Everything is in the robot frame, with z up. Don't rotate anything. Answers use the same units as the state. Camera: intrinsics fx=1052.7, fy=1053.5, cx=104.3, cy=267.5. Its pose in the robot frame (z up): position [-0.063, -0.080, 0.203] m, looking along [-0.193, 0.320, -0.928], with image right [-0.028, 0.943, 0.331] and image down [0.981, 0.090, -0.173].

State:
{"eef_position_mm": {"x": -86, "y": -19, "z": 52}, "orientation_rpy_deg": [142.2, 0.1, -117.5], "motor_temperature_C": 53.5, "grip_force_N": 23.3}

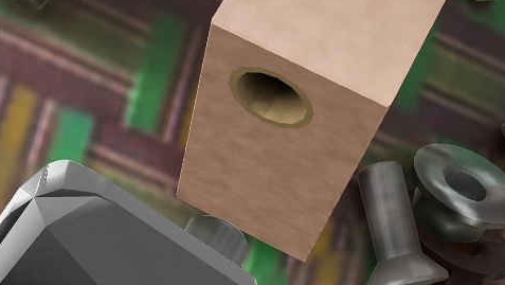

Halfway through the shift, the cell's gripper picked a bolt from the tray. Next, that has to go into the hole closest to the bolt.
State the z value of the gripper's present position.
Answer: 52 mm
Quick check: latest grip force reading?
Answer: 23.3 N
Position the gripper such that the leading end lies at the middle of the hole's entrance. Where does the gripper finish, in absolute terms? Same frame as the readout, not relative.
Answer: {"x": -112, "y": -6, "z": 44}
